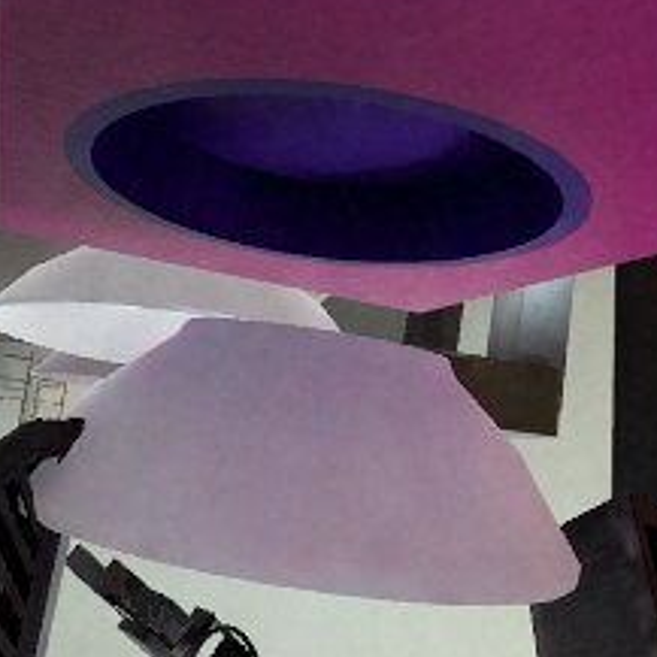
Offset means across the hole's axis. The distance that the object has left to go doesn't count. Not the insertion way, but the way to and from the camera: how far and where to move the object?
3.0 mm closer to the camera
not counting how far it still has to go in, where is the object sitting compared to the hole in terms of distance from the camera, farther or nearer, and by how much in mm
farther, 3.0 mm
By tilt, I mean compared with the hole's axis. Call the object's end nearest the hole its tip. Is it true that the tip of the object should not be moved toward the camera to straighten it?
Yes
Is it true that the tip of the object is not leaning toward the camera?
No
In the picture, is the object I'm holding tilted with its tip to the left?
No
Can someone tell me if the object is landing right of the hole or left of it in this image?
It's landing right of it.
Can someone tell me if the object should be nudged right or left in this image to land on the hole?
It should be nudged left.
